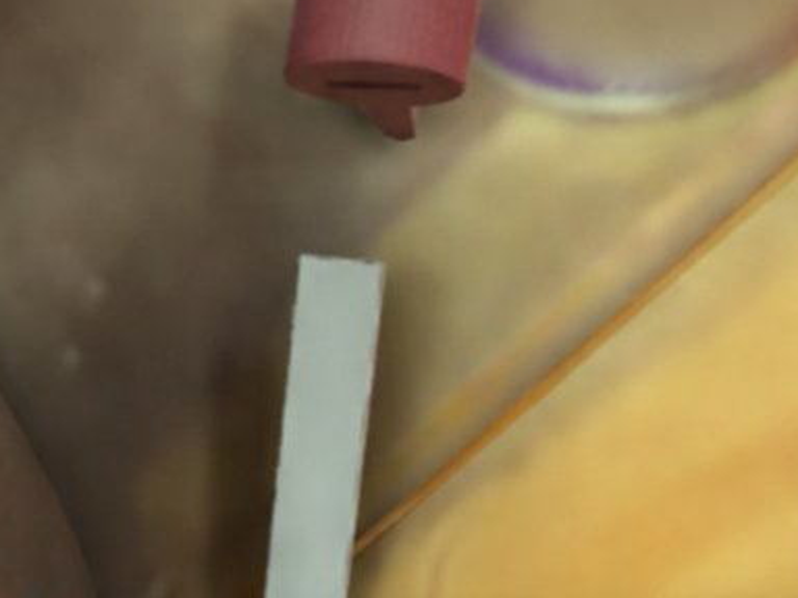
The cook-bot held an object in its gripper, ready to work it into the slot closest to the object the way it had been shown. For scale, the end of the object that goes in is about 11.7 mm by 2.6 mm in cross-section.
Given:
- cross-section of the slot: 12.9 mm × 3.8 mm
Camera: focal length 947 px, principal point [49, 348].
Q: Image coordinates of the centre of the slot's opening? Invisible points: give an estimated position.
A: [371, 85]

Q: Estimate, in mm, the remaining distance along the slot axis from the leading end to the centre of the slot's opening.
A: 24.6 mm

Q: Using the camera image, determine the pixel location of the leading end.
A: [342, 258]

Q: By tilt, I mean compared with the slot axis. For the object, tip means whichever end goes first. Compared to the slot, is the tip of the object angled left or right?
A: Left.

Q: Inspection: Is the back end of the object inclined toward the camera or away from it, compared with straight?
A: The back end is inclined 8.9° away from the camera.

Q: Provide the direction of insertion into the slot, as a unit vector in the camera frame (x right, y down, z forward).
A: [0.15, -0.99, -0.05]

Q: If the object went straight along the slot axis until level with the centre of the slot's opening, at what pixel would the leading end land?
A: [371, 81]

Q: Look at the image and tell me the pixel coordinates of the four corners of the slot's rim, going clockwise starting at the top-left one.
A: [322, 80], [418, 83], [421, 90], [327, 87]
